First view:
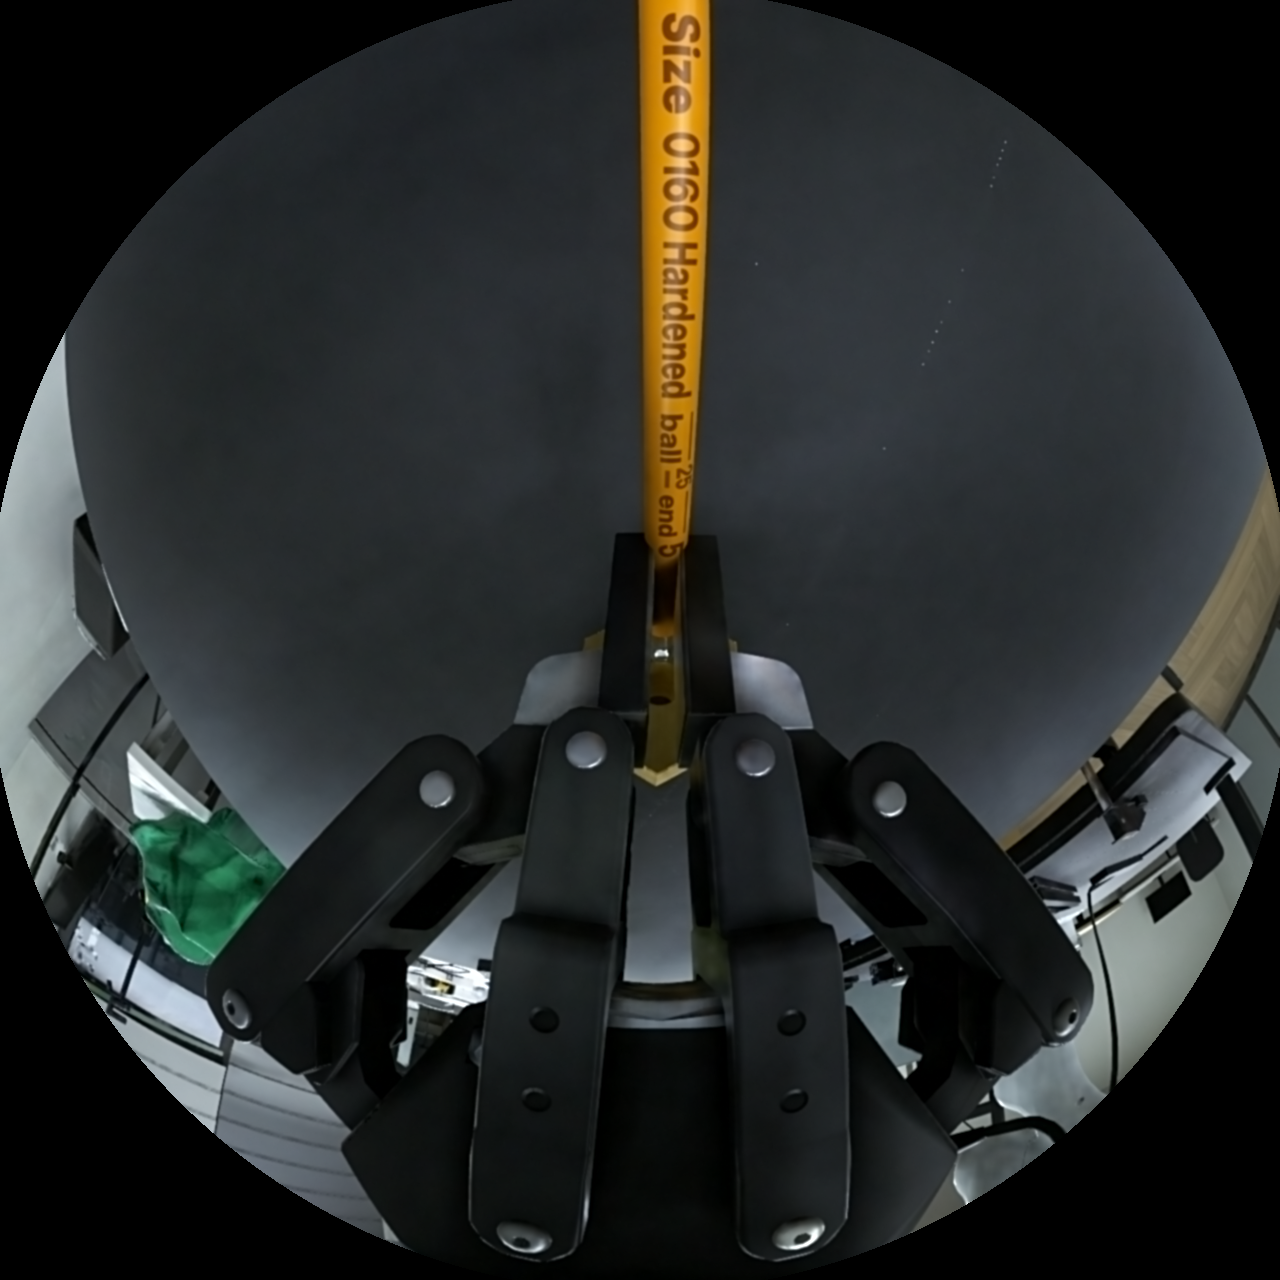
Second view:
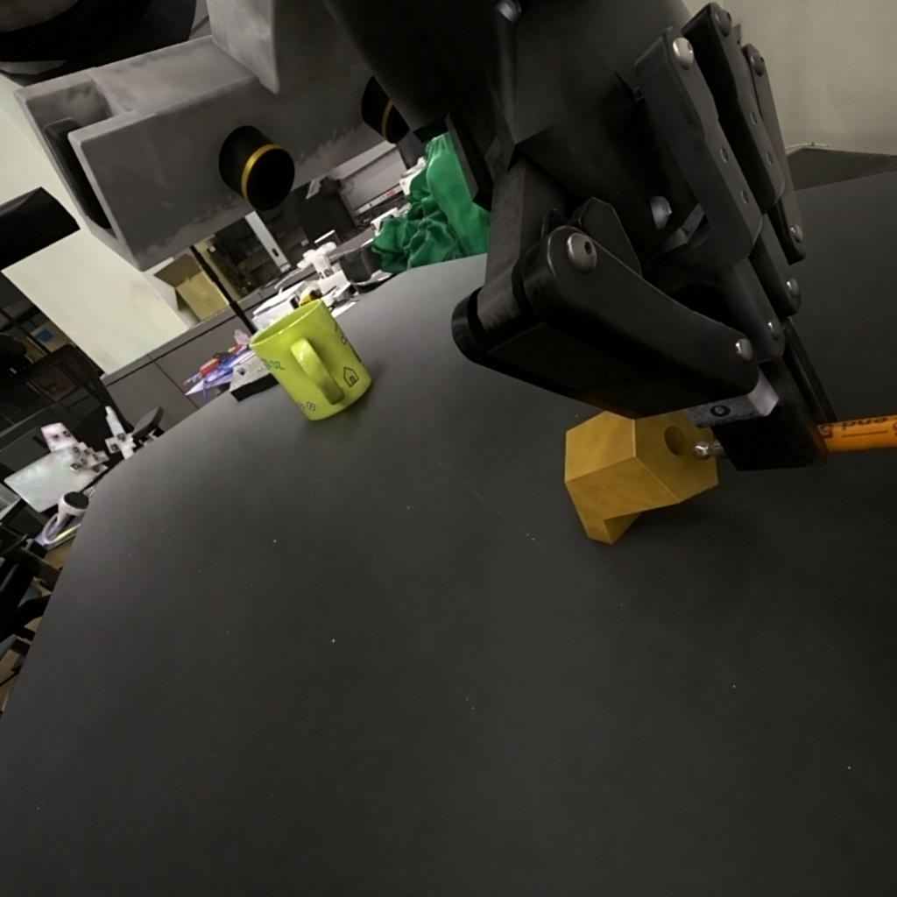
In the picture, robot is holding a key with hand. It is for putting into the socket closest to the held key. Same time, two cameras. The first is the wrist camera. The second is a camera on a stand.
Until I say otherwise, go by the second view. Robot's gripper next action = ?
Swing the key's tail end 12.5° up in the image and 7.4° toward the camera, pivoting on its leading end. Shift the key 5.5 mm up in the image and 3.0 mm toward the camera. Then guide it straight in.
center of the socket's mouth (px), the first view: (659, 682)
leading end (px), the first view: (661, 654)
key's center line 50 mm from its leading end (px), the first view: (667, 468)
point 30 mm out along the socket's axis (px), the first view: (661, 631)
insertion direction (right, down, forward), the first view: [0.03, 0.39, 0.92]
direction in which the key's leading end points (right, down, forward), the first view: [0.01, 0.60, 0.80]
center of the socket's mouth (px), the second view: (676, 441)
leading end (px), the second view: (694, 451)
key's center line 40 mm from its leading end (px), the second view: (852, 435)
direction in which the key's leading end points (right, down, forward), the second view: [-0.56, 0.12, 0.82]
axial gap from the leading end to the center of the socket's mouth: 2.5 mm
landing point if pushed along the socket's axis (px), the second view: (688, 453)
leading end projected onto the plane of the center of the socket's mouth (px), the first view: (661, 658)
